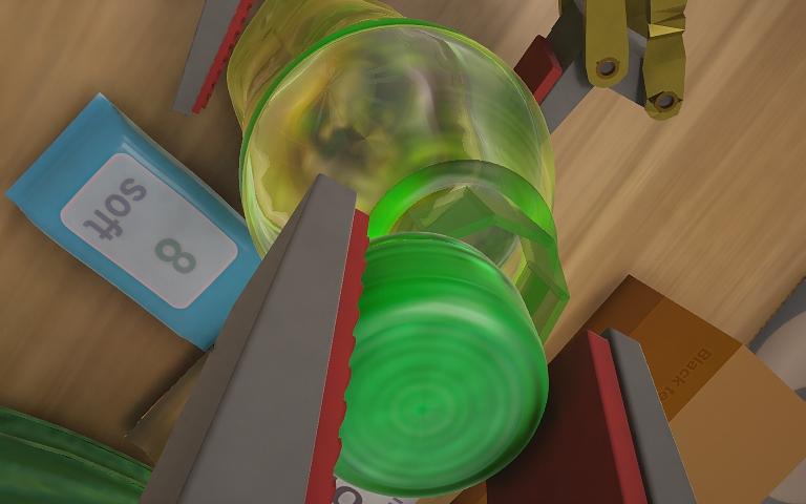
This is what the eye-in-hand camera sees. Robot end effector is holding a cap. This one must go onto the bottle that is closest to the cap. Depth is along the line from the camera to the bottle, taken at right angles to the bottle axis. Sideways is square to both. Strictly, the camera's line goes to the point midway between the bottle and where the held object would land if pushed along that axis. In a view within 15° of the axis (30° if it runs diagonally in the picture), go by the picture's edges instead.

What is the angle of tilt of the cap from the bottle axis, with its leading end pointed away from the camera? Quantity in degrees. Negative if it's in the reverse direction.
-1

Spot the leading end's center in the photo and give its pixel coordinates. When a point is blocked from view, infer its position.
(410, 328)

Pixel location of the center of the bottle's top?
(485, 300)

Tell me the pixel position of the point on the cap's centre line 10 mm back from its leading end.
(416, 372)

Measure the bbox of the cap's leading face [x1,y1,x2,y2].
[302, 230, 516, 414]

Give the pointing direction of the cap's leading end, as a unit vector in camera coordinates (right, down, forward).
[-0.07, -0.44, 0.89]

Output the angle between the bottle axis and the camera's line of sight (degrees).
30

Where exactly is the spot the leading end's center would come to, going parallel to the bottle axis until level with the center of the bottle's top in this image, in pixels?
(405, 318)

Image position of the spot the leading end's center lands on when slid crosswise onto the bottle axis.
(492, 309)

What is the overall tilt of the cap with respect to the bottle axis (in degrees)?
9
